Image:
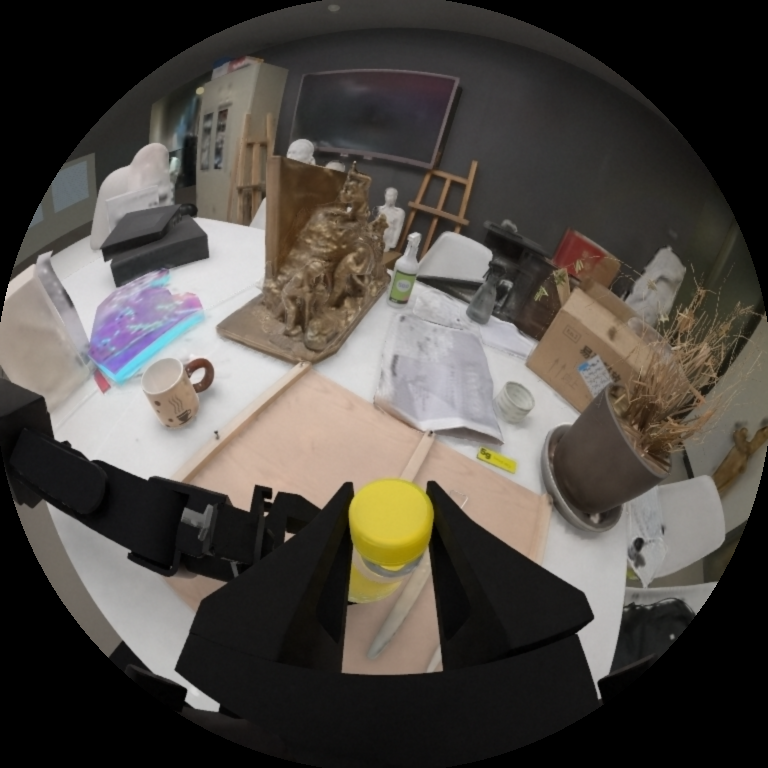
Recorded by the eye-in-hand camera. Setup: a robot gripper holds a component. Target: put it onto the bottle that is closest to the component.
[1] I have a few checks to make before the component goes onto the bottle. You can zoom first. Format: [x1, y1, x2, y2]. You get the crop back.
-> [310, 460, 470, 620]
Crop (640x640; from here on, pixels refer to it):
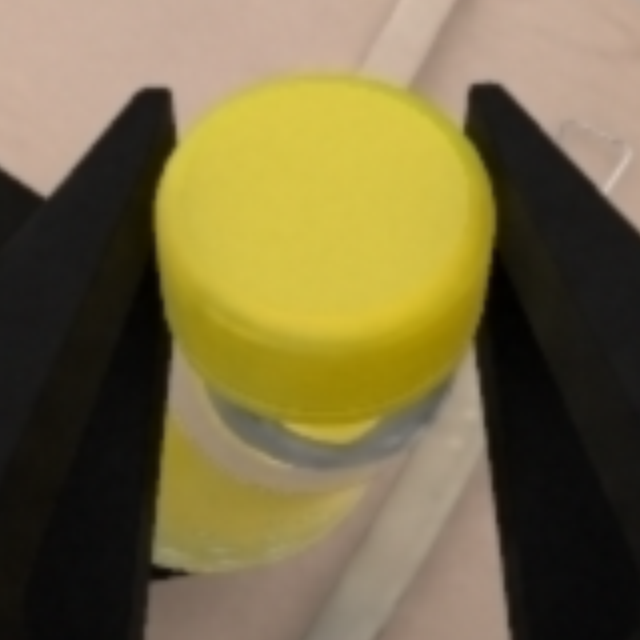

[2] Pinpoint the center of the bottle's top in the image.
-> [340, 343]

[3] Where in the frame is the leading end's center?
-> [323, 287]

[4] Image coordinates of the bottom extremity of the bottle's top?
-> [342, 460]

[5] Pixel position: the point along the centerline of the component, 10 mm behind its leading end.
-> [324, 238]

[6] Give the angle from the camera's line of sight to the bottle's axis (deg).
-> 16.9

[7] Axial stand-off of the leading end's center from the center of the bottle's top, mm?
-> 7 mm

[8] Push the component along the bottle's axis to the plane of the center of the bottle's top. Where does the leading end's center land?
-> [308, 299]

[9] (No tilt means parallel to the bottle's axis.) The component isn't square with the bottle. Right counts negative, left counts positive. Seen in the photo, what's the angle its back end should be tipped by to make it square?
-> -12.3°

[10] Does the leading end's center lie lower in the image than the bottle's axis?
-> No

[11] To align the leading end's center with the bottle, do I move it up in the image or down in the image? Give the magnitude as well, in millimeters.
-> 5 mm down

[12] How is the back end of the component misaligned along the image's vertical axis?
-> Tilted up

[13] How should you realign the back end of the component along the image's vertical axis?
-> Tilt it down
